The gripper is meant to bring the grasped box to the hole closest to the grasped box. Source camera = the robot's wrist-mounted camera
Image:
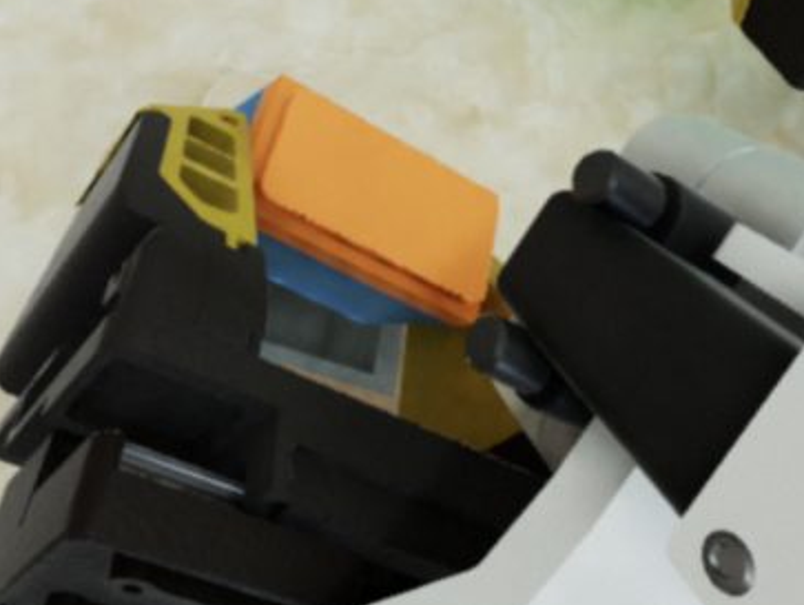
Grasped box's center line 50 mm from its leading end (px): (384, 197)
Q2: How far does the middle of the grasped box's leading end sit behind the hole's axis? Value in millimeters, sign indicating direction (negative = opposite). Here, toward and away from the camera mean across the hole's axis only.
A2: +2.8
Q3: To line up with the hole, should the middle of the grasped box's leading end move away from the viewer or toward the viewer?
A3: Toward
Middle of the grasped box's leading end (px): (286, 224)
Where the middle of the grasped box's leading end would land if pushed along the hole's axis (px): (284, 224)
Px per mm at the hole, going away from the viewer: 3.2
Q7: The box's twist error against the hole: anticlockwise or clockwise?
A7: The twist error is clockwise.
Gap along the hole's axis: 1.4 mm
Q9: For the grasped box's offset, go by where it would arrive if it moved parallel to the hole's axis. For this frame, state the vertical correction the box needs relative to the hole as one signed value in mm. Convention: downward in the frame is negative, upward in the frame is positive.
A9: -12.8 mm
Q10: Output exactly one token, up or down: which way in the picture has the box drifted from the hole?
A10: up
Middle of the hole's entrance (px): (283, 272)
